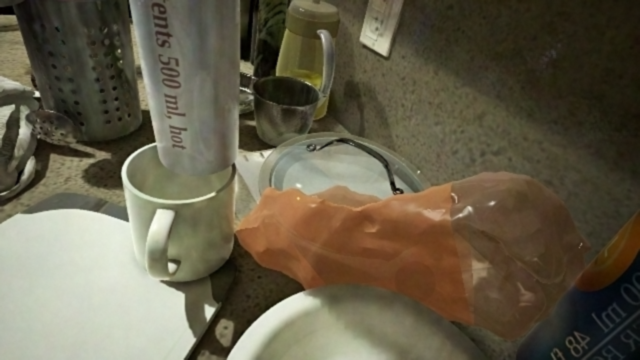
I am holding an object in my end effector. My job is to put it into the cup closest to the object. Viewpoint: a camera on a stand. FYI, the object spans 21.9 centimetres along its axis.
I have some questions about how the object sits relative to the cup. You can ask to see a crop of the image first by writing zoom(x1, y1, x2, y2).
zoom(50, 0, 400, 350)
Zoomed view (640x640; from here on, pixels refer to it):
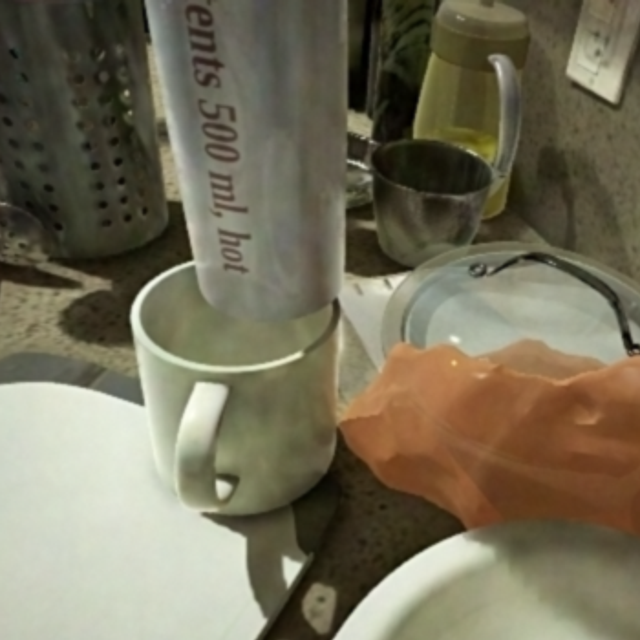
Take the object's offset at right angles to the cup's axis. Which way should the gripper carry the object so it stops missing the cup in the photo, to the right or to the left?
It should carry it to the left.
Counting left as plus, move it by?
16 mm
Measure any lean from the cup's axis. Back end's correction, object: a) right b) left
a
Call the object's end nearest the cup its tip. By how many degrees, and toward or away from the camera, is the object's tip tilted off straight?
2.8 degrees, away from the camera.
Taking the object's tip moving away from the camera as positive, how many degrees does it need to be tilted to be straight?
-2.8°
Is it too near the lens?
No
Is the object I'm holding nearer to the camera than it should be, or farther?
It's farther than it should be.
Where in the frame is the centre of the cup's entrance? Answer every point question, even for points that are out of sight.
(240, 306)
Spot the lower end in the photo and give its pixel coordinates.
(273, 277)
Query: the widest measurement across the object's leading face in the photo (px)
145 px
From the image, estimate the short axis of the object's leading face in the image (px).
84 px
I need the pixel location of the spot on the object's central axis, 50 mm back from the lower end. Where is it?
(266, 189)
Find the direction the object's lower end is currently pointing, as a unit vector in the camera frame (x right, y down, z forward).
[-0.14, 0.75, 0.65]
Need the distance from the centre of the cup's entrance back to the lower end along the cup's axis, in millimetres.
3 mm
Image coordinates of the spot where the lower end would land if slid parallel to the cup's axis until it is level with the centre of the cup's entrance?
(273, 282)
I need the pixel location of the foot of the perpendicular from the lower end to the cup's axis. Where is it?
(239, 301)
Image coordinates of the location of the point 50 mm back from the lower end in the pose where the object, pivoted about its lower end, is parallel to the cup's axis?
(271, 186)
